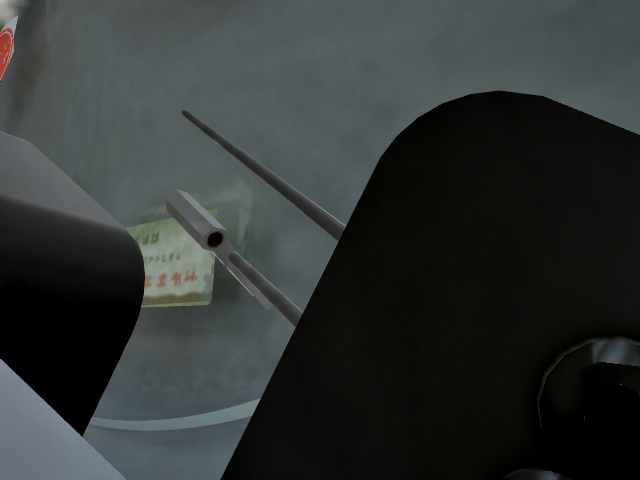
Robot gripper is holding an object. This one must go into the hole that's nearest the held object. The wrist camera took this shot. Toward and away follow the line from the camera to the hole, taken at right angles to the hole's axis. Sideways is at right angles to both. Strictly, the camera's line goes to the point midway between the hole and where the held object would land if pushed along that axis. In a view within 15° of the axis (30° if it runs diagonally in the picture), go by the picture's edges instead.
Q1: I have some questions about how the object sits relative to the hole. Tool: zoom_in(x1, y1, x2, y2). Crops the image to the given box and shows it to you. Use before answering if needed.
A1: zoom_in(190, 220, 290, 320)
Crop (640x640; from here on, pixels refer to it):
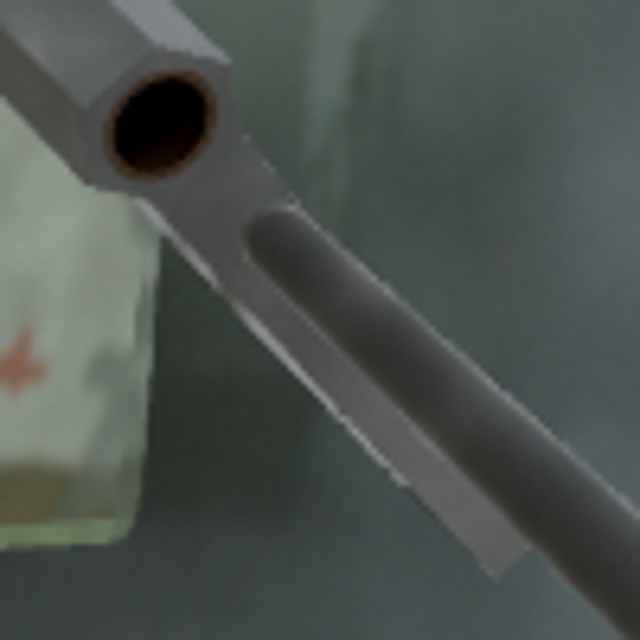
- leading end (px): (269, 232)
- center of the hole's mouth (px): (161, 125)
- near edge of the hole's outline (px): (131, 96)
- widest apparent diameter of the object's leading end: 74 px
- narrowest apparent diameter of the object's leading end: 64 px
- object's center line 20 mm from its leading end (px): (392, 348)
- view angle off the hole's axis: 39°
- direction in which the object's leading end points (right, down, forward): [-0.46, -0.31, 0.84]
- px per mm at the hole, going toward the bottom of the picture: 16.1
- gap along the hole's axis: 14.8 mm
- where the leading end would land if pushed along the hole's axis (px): (159, 121)
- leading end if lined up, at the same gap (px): (271, 235)
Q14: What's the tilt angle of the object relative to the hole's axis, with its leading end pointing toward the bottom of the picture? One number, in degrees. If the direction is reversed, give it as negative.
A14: 1
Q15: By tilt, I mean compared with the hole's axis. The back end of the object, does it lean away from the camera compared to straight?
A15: No
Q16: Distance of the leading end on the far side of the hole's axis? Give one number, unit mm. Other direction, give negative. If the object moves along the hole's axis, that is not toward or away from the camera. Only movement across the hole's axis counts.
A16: -0.3
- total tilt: 13°
